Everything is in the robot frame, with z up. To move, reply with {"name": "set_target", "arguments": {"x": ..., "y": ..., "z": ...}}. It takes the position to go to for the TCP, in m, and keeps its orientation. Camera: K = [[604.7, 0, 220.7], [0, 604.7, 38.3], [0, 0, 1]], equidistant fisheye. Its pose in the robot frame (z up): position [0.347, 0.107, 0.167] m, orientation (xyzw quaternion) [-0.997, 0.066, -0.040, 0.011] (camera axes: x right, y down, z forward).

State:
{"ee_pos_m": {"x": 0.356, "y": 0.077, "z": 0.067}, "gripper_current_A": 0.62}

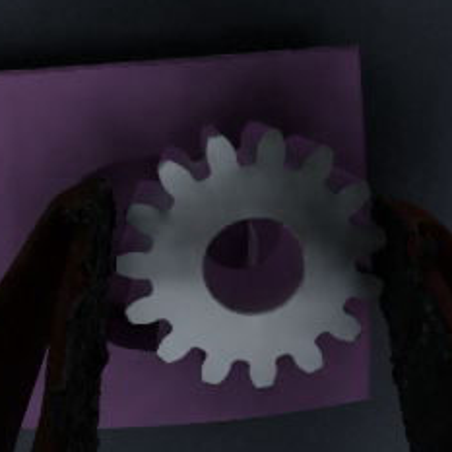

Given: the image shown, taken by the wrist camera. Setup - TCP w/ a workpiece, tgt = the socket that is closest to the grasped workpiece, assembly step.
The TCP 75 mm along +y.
{"name": "set_target", "arguments": {"x": 0.356, "y": 0.152, "z": 0.067}}
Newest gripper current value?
0.62 A
